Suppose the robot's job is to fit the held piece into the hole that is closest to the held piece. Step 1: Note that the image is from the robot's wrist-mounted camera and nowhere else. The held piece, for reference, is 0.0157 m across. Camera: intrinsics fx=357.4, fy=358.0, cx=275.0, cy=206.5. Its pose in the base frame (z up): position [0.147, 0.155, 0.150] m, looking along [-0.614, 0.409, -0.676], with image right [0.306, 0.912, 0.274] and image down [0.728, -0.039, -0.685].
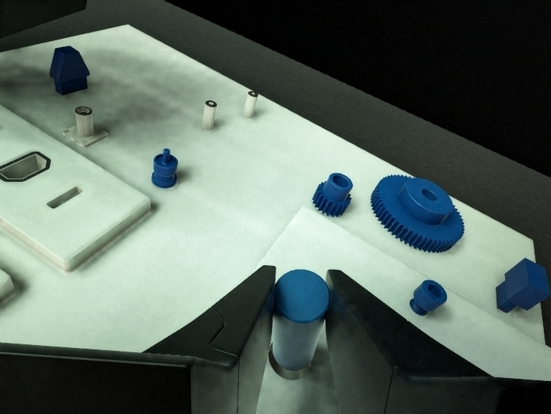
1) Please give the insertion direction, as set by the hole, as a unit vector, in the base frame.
[0.00, 0.00, -1.00]
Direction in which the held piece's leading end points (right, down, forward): [-0.01, 0.62, 0.79]
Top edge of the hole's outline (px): (289, 335)
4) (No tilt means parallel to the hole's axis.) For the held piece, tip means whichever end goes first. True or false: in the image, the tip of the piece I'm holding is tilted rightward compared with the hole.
True
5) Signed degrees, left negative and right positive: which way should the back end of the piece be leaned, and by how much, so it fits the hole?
+15°
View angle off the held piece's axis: 17 deg
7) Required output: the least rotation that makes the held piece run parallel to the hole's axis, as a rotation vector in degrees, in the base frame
[-17, -2, 0]
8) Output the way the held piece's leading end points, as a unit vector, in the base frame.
[-0.04, 0.29, -0.96]
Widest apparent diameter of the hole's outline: 47 px
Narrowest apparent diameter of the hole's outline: 39 px
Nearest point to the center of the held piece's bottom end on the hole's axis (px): (292, 353)
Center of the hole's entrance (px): (289, 356)
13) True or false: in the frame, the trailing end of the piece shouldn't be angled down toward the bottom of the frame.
True
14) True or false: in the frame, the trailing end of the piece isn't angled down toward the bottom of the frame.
False
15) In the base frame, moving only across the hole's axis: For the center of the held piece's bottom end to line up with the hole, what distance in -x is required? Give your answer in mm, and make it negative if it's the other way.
-1.4
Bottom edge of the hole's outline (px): (290, 379)
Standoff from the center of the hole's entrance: 3.0 mm
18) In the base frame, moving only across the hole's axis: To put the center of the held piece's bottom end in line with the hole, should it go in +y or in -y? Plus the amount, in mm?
-y, 0.9 mm
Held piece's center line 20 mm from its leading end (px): (296, 330)
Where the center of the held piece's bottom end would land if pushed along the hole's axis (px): (290, 352)
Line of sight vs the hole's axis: 29 deg
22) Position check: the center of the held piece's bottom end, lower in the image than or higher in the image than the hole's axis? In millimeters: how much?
Higher, 1.7 mm
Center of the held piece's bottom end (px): (293, 349)
